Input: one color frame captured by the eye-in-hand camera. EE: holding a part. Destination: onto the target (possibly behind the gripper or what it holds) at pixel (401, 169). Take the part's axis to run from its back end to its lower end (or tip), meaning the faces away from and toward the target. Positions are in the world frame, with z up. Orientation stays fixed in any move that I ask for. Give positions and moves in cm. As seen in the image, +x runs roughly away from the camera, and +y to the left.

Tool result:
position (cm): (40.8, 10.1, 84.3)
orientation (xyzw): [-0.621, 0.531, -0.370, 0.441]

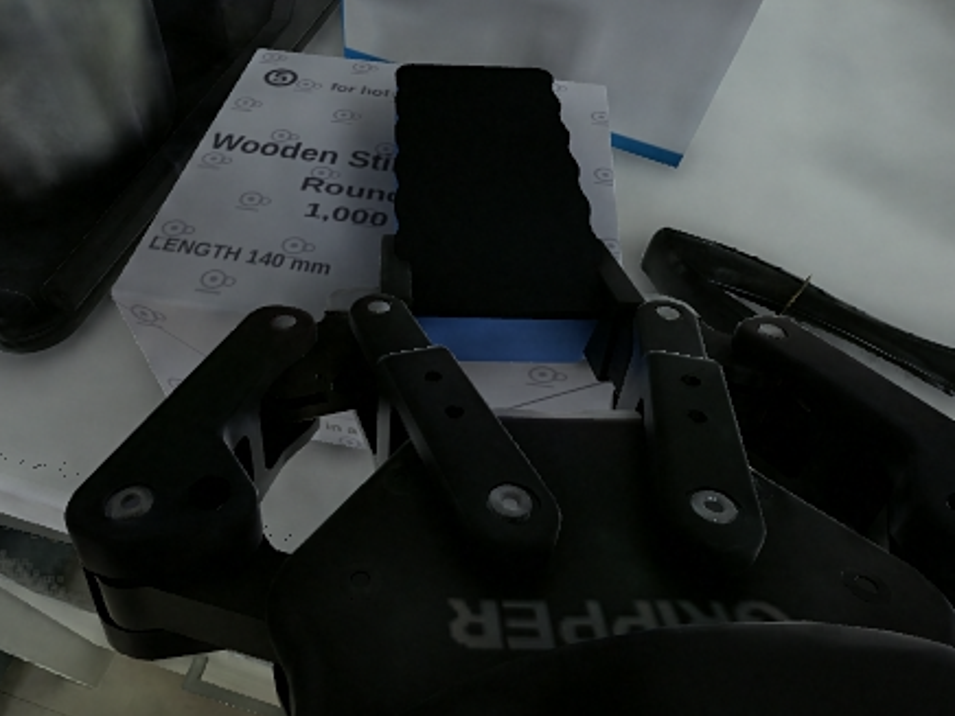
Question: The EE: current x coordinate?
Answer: 40.8
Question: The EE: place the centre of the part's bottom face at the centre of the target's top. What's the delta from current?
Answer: (2.4, 2.7, -0.2)
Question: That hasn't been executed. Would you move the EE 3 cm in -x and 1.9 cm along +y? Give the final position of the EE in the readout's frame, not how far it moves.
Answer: (37.8, 12.0, 84.3)
